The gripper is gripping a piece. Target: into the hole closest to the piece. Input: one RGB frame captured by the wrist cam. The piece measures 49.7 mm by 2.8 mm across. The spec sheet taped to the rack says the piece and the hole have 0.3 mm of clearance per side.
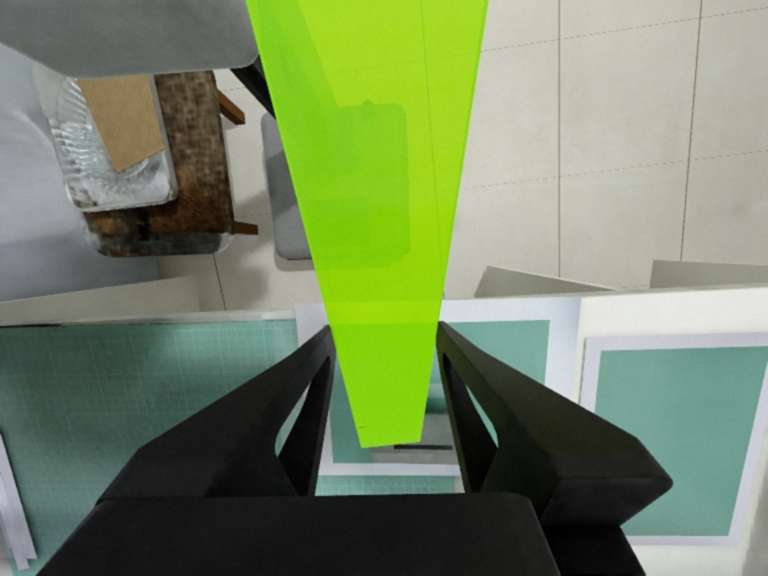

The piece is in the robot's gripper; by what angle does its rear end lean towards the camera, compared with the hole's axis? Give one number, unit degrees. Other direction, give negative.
-1
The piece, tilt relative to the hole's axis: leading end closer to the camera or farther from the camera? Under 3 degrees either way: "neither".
neither
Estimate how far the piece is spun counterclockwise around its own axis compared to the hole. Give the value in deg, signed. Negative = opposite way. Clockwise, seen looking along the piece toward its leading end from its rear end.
6
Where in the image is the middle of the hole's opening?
(422, 447)
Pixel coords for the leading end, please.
(390, 443)
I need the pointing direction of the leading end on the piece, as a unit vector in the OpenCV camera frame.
[0.03, 0.77, 0.63]
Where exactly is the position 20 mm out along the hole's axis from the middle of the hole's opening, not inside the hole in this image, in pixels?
(424, 438)
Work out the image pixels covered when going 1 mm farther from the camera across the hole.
1.3
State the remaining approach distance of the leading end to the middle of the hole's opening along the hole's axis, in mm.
8.5 mm
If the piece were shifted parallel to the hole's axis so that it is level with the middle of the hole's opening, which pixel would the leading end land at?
(390, 446)
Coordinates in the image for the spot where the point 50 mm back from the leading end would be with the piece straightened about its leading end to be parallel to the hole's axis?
(389, 418)
